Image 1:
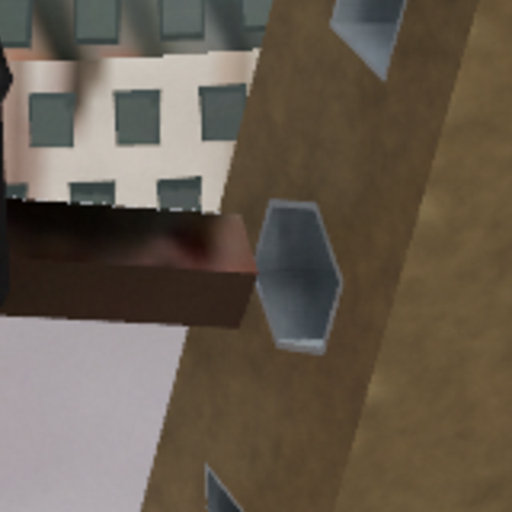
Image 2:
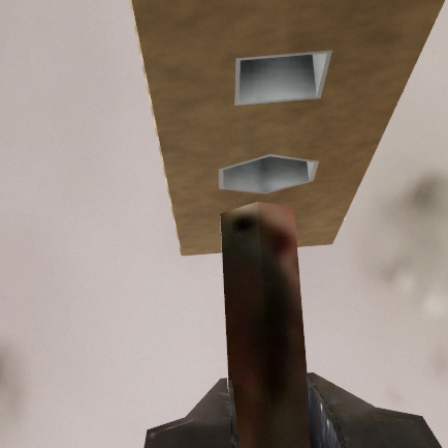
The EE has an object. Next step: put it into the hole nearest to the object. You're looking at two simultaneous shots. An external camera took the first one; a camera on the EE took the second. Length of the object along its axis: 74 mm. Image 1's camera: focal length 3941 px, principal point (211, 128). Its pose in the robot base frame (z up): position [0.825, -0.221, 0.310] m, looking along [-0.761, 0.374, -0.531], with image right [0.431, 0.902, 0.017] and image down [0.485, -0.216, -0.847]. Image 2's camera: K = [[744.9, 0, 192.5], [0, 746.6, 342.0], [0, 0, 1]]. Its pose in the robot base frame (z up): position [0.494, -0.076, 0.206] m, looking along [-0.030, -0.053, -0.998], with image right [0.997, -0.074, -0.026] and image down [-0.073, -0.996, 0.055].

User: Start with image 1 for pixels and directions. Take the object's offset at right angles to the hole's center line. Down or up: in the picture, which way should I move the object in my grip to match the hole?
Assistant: down

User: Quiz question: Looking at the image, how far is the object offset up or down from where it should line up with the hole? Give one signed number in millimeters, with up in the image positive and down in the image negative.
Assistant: +1.1 mm

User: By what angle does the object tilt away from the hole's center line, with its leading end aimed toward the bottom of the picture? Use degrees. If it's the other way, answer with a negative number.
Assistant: 4

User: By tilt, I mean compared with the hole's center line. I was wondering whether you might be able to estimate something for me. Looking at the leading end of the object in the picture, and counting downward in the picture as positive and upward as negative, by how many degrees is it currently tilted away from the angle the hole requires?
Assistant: +4°

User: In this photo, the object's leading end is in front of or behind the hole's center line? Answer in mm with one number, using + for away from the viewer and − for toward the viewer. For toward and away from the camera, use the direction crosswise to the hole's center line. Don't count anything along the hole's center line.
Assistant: 2.5

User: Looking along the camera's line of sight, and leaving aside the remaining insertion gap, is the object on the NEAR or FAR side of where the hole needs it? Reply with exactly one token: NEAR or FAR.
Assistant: FAR

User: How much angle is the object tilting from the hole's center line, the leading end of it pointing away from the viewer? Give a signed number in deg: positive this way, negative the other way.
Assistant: 3

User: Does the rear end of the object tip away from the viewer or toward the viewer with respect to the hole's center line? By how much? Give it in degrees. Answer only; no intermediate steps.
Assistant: 3° toward
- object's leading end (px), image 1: (221, 269)
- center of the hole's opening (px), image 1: (296, 276)
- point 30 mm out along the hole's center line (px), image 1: (53, 285)
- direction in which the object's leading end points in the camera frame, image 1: [0.85, 0.06, 0.53]
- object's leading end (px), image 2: (256, 218)
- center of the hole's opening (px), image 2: (267, 175)
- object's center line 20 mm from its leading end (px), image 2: (266, 321)
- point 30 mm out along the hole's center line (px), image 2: (281, 333)
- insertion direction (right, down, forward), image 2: [-0.07, -0.98, 0.18]
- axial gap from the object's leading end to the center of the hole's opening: 8.0 mm
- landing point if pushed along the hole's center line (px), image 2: (252, 177)
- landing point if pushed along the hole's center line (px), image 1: (284, 267)
